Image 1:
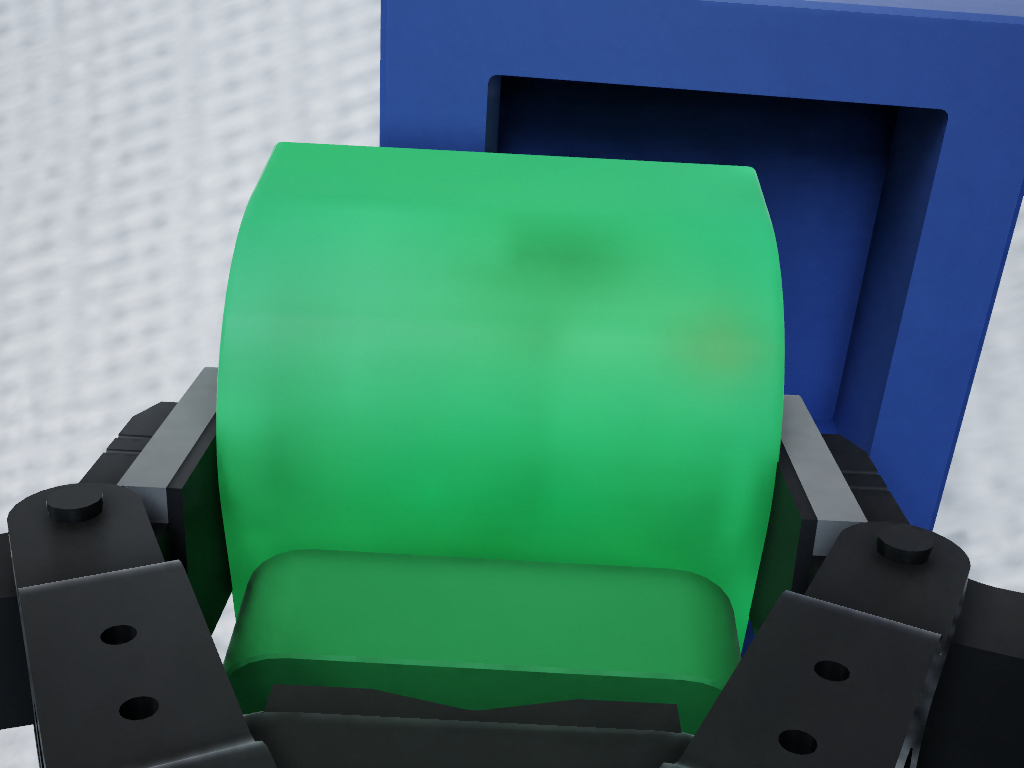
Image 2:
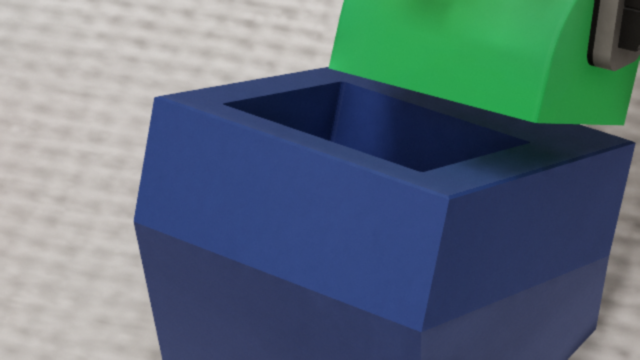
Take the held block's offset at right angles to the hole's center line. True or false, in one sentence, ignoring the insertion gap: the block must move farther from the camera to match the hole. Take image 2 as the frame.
True, it must move farther from the camera.

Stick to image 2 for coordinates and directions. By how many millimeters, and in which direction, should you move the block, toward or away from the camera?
8.0 mm away from the camera

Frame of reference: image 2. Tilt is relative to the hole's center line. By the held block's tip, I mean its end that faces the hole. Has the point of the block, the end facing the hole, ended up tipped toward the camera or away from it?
Toward the camera

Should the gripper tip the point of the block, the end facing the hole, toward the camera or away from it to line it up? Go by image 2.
Away from it

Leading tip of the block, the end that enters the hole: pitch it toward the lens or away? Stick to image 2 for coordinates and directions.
Away

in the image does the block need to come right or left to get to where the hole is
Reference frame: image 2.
left
